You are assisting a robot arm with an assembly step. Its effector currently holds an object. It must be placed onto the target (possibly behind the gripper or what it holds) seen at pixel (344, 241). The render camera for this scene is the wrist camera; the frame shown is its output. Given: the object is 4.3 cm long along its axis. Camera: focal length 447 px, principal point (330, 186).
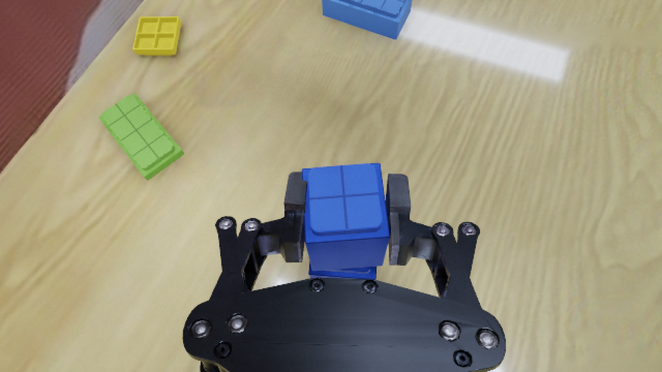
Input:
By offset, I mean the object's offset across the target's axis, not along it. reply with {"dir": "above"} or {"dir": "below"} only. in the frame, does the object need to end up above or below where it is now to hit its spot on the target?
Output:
{"dir": "below"}

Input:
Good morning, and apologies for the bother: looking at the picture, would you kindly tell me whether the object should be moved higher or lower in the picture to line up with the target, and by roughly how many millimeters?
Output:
Lower, by 2.3 mm

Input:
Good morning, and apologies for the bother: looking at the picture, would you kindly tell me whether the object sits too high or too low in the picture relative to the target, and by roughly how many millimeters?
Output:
Too high, by 2.3 mm

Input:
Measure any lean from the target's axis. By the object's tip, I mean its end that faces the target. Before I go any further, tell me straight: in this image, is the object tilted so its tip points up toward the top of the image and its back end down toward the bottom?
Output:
No

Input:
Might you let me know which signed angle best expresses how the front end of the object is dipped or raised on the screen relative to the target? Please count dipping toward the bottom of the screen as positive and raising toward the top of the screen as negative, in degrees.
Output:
+4°

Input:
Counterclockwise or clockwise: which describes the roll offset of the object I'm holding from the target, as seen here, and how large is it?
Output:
Counterclockwise, 9°.

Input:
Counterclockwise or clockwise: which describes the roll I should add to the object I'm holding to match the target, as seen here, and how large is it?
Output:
Clockwise, 9°.

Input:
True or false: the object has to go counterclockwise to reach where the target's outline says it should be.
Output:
False.

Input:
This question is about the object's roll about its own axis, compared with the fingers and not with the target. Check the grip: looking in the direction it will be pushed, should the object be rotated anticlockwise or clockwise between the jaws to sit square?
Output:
It should be rotated clockwise between the jaws.

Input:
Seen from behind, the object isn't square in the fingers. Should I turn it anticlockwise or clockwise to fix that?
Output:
clockwise
